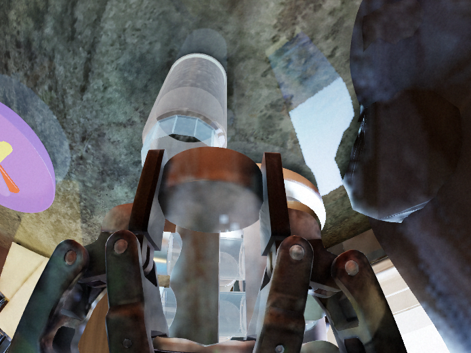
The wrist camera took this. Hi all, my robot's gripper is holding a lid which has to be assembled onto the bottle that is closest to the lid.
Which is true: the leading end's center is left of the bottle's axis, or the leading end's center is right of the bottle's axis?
right
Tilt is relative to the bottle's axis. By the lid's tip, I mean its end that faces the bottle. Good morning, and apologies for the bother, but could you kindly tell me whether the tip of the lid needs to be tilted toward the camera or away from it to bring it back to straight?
Away
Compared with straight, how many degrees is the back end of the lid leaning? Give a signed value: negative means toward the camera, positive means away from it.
+6.3°
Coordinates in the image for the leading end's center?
(212, 180)
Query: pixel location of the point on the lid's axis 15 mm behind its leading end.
(210, 210)
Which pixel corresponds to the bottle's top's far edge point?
(179, 189)
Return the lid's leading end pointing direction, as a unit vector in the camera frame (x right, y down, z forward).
[0.02, -0.84, 0.54]
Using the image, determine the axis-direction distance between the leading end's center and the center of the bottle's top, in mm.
9.0 mm
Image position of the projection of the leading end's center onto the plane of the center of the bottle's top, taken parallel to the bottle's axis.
(212, 165)
